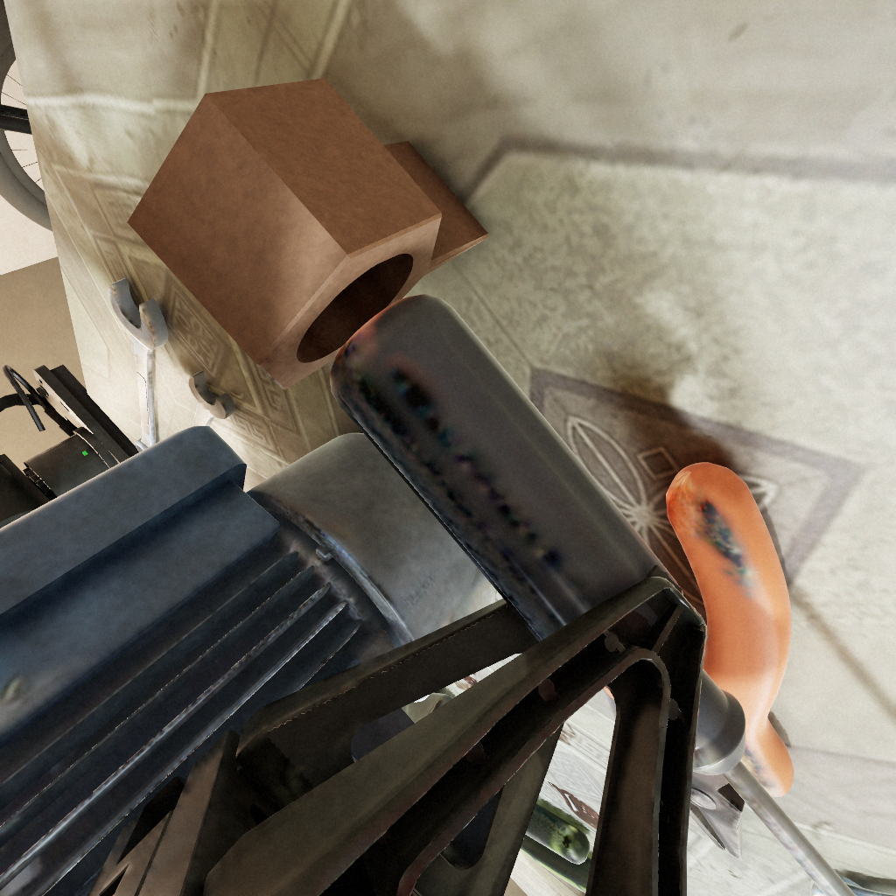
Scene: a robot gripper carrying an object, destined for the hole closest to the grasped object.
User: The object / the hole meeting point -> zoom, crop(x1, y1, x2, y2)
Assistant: crop(110, 150, 610, 650)
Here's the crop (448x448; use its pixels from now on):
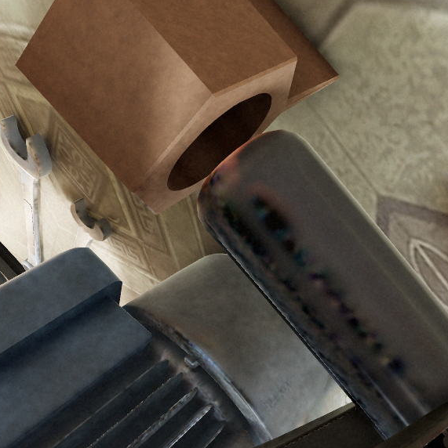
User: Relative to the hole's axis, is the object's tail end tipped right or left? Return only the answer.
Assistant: left
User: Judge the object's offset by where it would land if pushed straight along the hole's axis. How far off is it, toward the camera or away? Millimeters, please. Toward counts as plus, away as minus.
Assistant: +5.1 mm
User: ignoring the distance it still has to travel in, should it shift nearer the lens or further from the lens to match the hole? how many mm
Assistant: further from the lens, 5.1 mm
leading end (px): (235,161)
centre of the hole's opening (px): (221,144)
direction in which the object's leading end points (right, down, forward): [-0.64, -0.77, -0.05]
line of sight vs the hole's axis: 75°
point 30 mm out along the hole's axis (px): (309,244)
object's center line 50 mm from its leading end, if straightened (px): (388,333)
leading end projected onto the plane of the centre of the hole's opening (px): (216,139)
